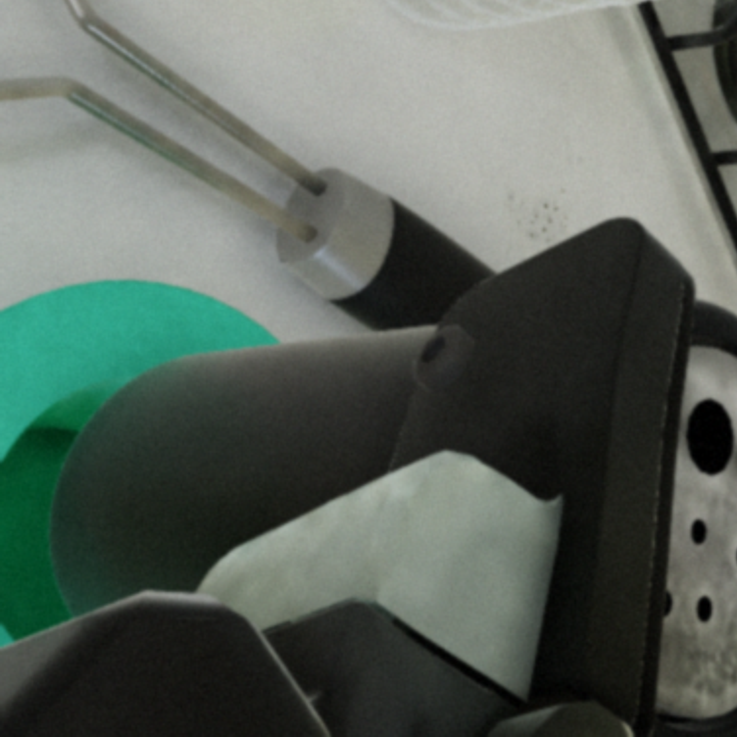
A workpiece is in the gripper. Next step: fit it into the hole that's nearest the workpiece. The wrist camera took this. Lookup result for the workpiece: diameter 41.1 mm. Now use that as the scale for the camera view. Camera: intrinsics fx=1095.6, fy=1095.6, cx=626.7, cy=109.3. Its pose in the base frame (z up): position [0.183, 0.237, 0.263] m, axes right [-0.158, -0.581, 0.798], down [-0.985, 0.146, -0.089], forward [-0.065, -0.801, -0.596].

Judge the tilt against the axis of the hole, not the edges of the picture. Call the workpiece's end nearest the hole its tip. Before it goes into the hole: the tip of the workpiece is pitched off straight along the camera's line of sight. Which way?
Away from the lens
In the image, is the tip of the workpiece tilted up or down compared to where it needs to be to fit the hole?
up
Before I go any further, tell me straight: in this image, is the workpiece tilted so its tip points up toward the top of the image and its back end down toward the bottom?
Yes
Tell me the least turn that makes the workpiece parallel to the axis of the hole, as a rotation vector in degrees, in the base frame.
[4, 9, -1]
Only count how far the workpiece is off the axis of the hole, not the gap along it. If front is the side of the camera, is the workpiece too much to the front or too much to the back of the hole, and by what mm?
Too much to the back, 2.6 mm.
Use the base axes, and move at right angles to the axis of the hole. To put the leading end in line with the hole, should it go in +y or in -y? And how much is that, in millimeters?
+y, 2.5 mm
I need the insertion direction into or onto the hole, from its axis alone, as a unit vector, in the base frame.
[-0.30, 0.00, -0.95]
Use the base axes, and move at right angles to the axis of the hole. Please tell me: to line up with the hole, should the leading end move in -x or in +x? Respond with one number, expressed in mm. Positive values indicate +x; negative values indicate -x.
0.8
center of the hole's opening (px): [140, 521]
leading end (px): [200, 504]
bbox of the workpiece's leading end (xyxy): [44, 355, 329, 666]
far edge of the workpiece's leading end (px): [326, 459]
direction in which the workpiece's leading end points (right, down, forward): [-0.72, 0.22, 0.66]
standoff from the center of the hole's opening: 12.7 mm
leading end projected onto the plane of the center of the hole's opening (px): [158, 519]
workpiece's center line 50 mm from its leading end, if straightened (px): [415, 427]
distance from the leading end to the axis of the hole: 2.7 mm
